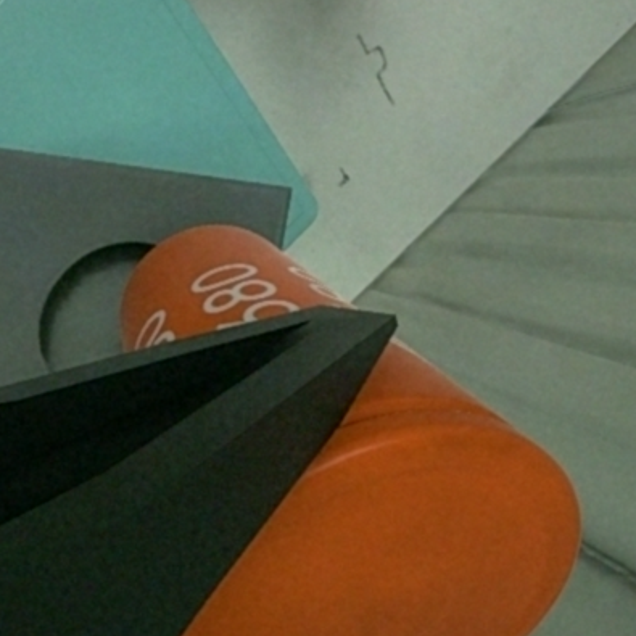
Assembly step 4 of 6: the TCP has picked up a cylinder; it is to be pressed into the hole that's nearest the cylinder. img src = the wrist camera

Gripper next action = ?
Swing the cylinder's rear end 11.2 degrees to the right and 6.6 degrees toward the top of the picture, pivoting on its leading end. Move the cylinder 15.5 mm to the left and 8.9 mm toward the bottom of the picture. Then slide it straight in.
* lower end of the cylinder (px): [209, 313]
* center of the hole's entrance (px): [131, 331]
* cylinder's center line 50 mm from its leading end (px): [282, 435]
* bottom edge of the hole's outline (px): [133, 413]
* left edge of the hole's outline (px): [38, 342]
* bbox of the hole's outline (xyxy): [40, 243, 212, 413]
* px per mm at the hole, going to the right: 3.4
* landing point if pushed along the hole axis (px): [182, 296]
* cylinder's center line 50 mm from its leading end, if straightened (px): [340, 397]
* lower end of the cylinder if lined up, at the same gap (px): [152, 354]
